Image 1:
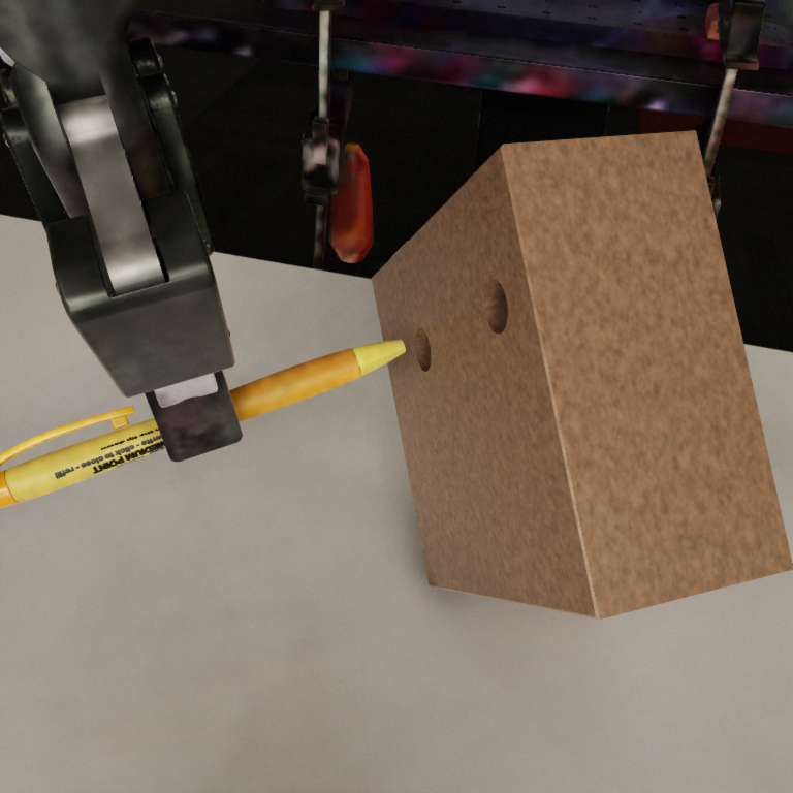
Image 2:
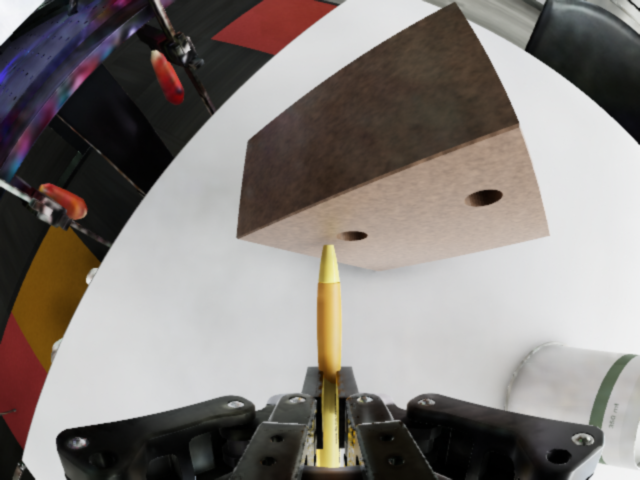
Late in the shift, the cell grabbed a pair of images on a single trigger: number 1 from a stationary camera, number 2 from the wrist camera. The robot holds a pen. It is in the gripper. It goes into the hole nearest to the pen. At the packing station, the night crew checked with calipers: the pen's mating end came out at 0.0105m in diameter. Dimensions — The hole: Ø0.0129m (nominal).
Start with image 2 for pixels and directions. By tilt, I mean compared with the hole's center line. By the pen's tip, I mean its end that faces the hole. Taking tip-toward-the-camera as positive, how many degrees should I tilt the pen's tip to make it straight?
-14 degrees
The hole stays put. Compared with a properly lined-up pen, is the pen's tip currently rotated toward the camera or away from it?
The tip is rotated 14° toward the camera.
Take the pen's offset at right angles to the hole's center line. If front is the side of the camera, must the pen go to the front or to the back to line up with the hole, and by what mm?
To the front, 3.8 mm.
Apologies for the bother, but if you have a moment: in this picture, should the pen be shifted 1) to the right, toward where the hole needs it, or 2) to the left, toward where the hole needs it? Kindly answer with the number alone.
1
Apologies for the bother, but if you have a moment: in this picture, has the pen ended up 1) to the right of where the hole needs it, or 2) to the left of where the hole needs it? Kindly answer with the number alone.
2
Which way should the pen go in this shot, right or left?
It should go right.
